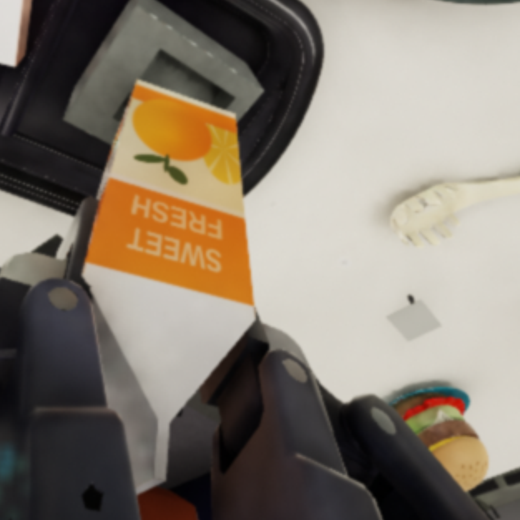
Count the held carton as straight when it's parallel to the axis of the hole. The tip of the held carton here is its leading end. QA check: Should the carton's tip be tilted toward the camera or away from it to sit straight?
The tip should be tilted 8° away from the camera.

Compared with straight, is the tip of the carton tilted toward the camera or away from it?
The tip is tilted 8° toward the camera.

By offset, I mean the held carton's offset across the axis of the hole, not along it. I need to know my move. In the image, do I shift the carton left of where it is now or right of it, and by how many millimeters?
Right of it, 2.8 mm

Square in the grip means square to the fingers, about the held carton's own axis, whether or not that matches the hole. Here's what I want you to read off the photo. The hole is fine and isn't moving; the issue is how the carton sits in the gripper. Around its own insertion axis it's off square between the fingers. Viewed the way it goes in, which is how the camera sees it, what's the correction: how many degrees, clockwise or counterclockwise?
7 degrees clockwise

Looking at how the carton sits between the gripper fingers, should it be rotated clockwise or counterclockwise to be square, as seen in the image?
Clockwise

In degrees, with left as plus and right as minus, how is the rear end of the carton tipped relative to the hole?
+9°

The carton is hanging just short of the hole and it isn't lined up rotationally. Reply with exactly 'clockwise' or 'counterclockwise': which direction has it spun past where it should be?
counterclockwise

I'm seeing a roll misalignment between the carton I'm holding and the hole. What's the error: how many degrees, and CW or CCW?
15° CCW
